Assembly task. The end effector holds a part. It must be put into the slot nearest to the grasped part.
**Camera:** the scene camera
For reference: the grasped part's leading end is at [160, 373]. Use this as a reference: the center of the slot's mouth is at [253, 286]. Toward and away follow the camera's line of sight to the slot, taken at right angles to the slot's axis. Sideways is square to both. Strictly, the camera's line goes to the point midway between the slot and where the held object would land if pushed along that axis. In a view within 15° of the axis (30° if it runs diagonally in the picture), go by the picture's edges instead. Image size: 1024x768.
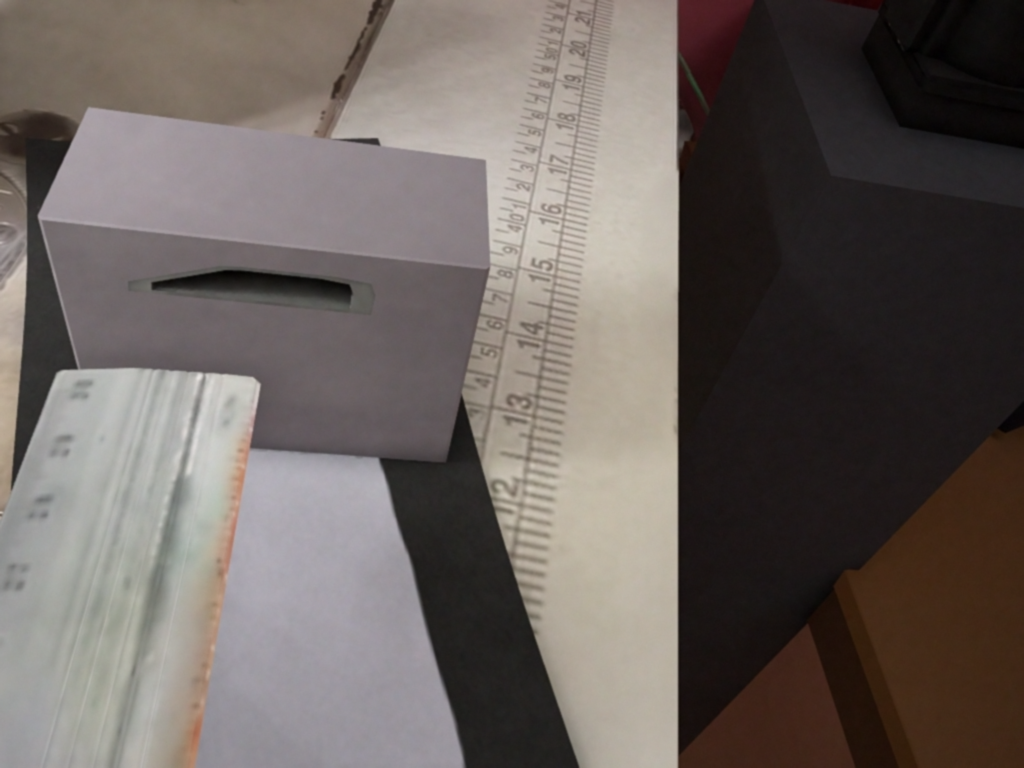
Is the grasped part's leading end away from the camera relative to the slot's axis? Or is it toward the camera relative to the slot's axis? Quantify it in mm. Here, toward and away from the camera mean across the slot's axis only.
0.9 mm toward

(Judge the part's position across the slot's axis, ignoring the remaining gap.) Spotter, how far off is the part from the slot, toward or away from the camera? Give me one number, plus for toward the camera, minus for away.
+0.9 mm

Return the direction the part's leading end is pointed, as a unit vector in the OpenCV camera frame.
[-0.05, -0.76, 0.65]

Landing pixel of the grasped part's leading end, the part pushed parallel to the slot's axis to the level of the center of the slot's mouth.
[190, 266]
